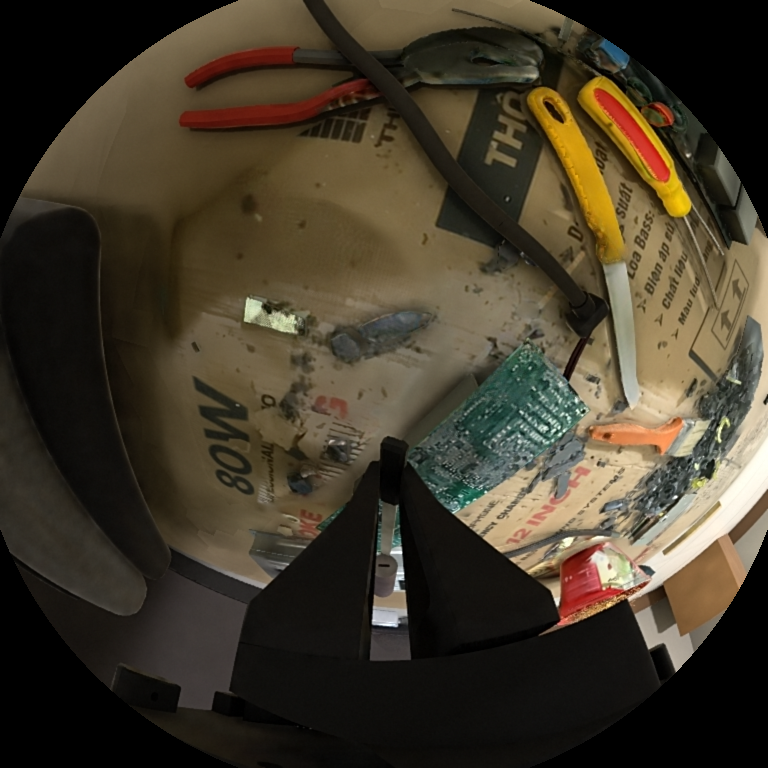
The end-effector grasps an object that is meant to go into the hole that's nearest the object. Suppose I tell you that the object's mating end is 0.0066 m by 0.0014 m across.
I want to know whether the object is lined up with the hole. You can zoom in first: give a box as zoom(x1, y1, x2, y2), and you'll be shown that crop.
zoom(340, 500, 440, 600)
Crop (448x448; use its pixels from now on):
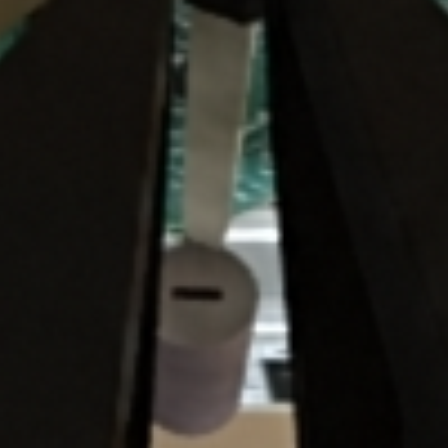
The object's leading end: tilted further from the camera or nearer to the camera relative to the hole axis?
further
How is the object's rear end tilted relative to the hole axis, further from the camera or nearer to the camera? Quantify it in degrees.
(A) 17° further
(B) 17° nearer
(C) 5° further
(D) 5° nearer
D
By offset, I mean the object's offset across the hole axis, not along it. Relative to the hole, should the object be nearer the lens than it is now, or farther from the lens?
Nearer
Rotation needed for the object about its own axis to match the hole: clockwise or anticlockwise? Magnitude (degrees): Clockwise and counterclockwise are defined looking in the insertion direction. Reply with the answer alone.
anticlockwise, 20°
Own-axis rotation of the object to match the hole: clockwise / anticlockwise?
anticlockwise
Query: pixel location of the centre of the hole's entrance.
(197, 294)
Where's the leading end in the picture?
(203, 242)
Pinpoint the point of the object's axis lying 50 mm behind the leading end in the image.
(216, 101)
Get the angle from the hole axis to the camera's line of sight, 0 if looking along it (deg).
22°
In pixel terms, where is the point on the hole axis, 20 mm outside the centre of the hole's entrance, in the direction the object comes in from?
(201, 239)
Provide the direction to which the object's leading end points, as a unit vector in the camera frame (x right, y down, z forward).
[-0.02, 0.80, 0.60]
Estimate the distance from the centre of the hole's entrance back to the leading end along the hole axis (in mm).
3.0 mm
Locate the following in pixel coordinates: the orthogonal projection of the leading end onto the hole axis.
(197, 286)
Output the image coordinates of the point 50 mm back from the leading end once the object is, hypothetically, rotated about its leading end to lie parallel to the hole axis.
(215, 66)
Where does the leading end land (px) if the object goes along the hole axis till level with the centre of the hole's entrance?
(203, 250)
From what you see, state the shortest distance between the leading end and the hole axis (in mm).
7.3 mm
